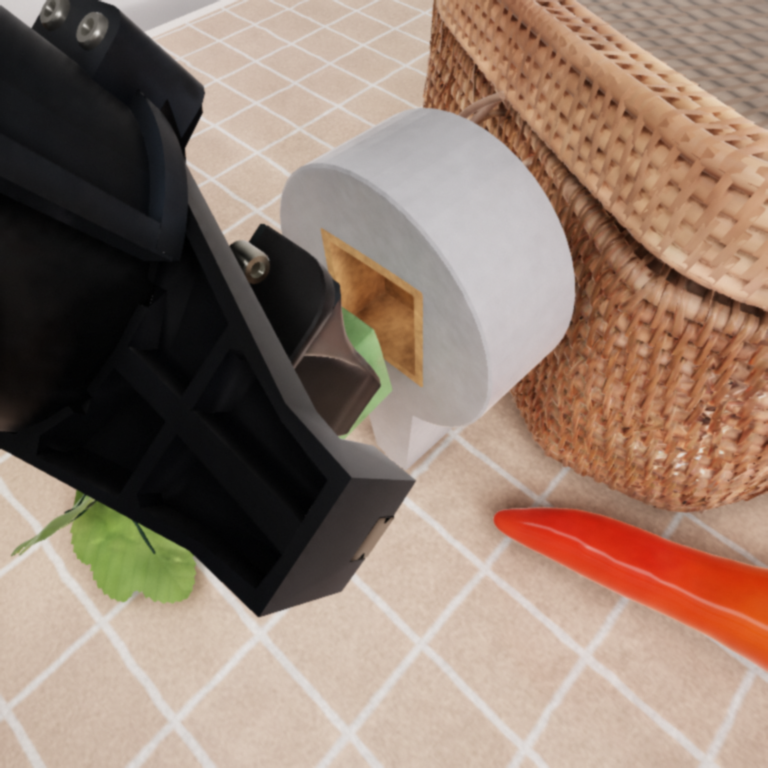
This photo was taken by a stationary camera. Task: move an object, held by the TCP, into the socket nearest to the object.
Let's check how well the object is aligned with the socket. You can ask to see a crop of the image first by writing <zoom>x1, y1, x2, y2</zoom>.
<zoom>220, 160, 520, 460</zoom>
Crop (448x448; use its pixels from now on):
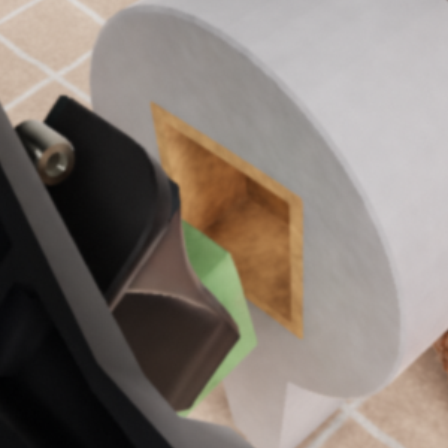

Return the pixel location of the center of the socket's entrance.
(229, 225)

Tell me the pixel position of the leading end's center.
(191, 259)

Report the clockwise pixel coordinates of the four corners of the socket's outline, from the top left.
(161, 119), (289, 202), (292, 324), (183, 242)

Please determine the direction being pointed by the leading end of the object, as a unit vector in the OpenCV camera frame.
[0.68, -0.69, 0.25]

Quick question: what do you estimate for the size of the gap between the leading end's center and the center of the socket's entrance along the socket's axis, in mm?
11

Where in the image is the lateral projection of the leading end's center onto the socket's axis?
(191, 253)

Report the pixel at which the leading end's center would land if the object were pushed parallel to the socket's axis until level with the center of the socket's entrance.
(228, 231)

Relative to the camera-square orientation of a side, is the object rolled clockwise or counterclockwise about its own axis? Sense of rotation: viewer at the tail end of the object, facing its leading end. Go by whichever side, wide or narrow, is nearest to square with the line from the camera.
Counterclockwise

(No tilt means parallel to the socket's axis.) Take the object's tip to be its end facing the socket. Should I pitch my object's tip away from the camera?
Yes.

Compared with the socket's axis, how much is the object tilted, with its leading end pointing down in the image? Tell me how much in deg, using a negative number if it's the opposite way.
-7

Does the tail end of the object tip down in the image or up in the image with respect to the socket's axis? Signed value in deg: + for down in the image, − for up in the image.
+7

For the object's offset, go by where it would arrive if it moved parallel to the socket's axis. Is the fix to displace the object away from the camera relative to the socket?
No
